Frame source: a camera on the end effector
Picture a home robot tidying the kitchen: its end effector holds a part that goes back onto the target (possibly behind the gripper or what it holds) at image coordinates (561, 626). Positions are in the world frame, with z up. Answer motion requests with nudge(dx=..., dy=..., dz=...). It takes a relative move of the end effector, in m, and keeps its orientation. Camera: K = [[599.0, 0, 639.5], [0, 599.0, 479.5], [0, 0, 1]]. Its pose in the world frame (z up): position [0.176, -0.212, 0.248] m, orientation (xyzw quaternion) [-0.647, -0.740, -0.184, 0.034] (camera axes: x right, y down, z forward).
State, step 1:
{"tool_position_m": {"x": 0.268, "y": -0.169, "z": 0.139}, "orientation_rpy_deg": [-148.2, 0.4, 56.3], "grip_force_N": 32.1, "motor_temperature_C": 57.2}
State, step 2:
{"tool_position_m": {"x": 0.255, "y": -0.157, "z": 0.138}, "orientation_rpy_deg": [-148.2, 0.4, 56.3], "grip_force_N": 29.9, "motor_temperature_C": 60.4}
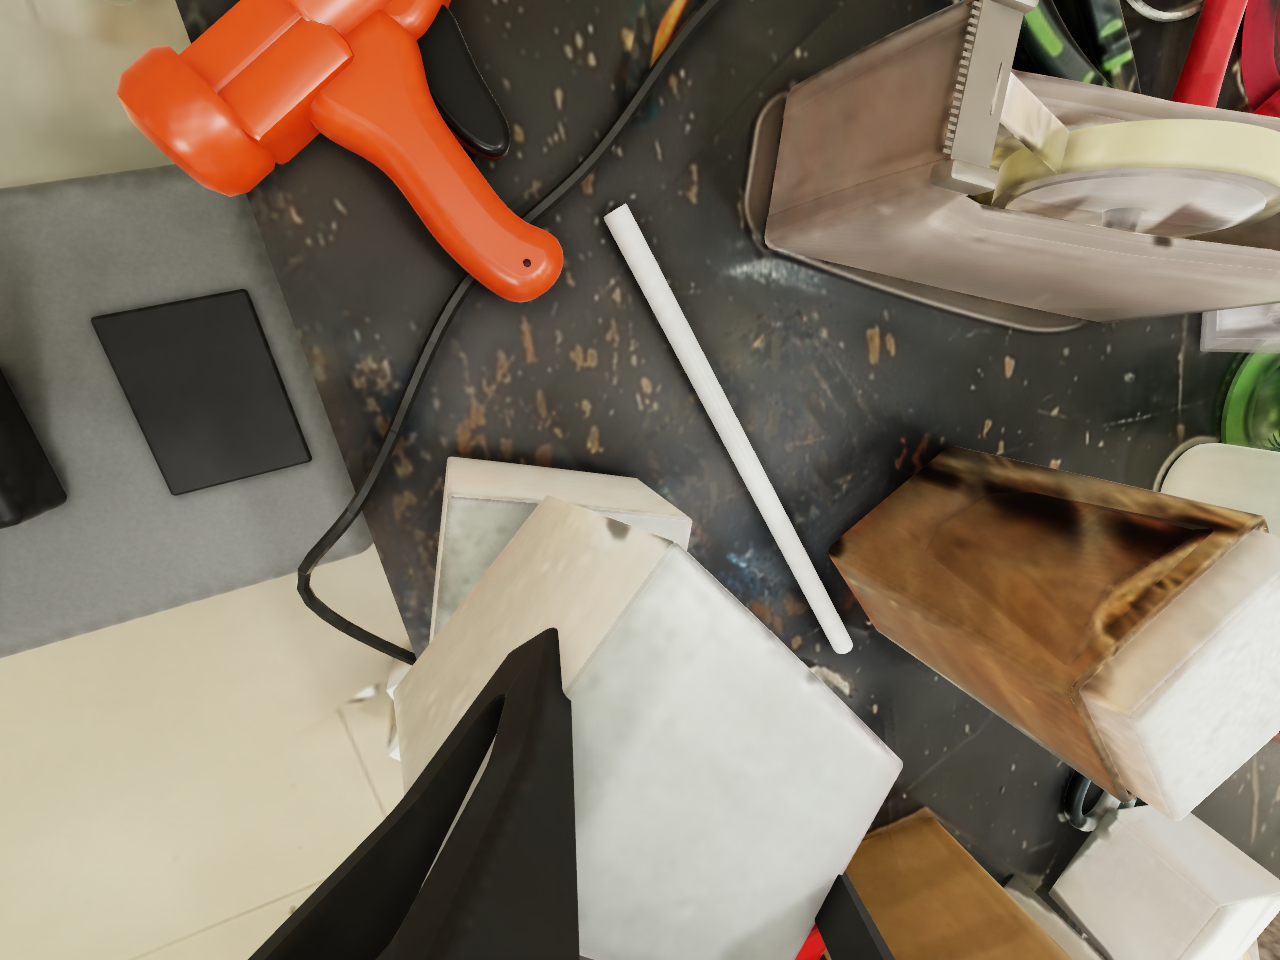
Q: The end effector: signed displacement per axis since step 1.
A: {"x": -0.013, "y": 0.012, "z": -0.001}
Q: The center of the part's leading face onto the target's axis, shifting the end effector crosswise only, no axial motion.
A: nudge(dx=-0.003, dy=-0.002, dz=0.000)
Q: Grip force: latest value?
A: 29.9 N
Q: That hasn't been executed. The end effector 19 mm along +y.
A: nudge(dx=0.000, dy=0.019, dz=0.000)
